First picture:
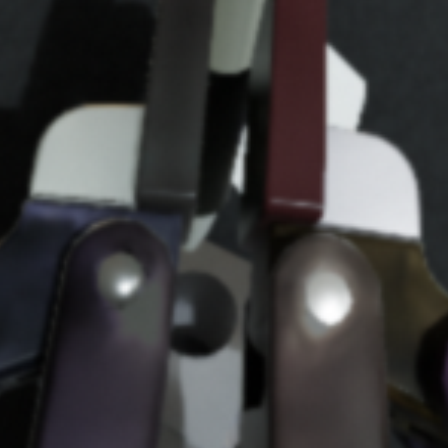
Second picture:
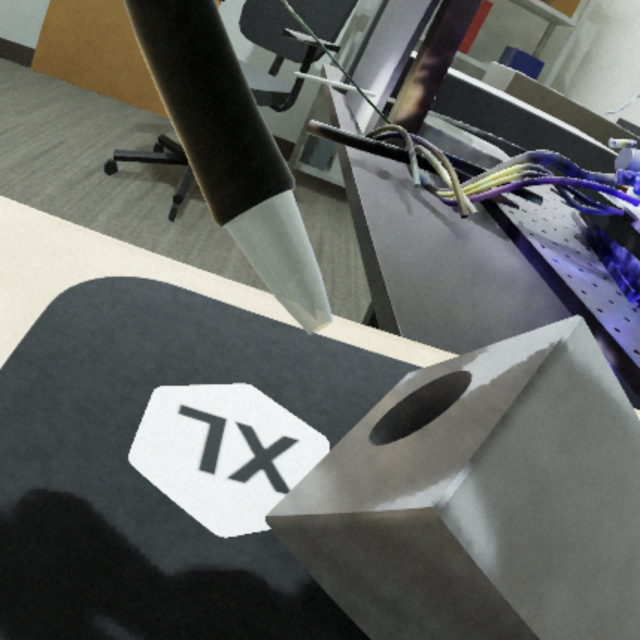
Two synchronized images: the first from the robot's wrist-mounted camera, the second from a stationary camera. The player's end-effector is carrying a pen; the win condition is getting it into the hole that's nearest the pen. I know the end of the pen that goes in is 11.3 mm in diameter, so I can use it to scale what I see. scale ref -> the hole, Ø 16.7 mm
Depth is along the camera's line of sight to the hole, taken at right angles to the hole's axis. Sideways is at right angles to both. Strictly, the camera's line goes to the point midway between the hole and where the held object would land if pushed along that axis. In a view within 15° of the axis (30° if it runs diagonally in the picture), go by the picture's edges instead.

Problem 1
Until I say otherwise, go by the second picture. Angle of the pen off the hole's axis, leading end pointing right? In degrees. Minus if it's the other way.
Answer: -4
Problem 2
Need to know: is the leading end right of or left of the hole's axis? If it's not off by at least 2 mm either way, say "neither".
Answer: Left
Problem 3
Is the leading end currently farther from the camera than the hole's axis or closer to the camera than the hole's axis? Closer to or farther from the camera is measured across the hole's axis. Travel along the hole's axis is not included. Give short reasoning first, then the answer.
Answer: The second picture: leading end at (321, 327), hole at (419, 406)
The first picture: leading end at (188, 241), hole at (195, 312)
Let g be the gap along the axis, d the offset away from the second picture's camera, and s the offset to the right in the second picture
s ≈ -5.0 mm
In the second picture it looks 15.2 mm out along the axis: 0.96 g + 0.28 d + 0.01 s = 15.2
In the first picture it looks -4.0 mm across the axis (right is positive): 0.79 d + 0.62 s = -4.0
Solving: g = 16.2 mm, d = -1.1 mm
Final answer: Closer
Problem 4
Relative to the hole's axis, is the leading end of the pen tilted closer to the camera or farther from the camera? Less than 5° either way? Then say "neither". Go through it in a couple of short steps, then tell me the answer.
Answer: Leading end at (321, 327)
30 mm back along its center line: (215, 117)
If it were straight, that would be at (202, 128)
The difference has a component of 3.8 px closer to the camera
At about 2.26 px/mm, that's 3.8 / 2.26 = 1.7 mm
Its rear end leans asin(1.7 / 30) = 3° that way, so its leading end points farther from the camera
Final answer: neither
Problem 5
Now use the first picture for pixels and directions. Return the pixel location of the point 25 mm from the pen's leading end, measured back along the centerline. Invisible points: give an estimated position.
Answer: (203, 163)
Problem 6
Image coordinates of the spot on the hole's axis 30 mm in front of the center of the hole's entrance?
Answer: (215, 214)
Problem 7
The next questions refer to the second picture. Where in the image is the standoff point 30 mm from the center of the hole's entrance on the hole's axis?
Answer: (296, 215)
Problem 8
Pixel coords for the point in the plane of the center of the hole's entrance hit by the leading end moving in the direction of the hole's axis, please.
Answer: (390, 429)
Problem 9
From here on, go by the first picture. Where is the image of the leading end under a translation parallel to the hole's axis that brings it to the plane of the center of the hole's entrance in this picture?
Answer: (179, 291)
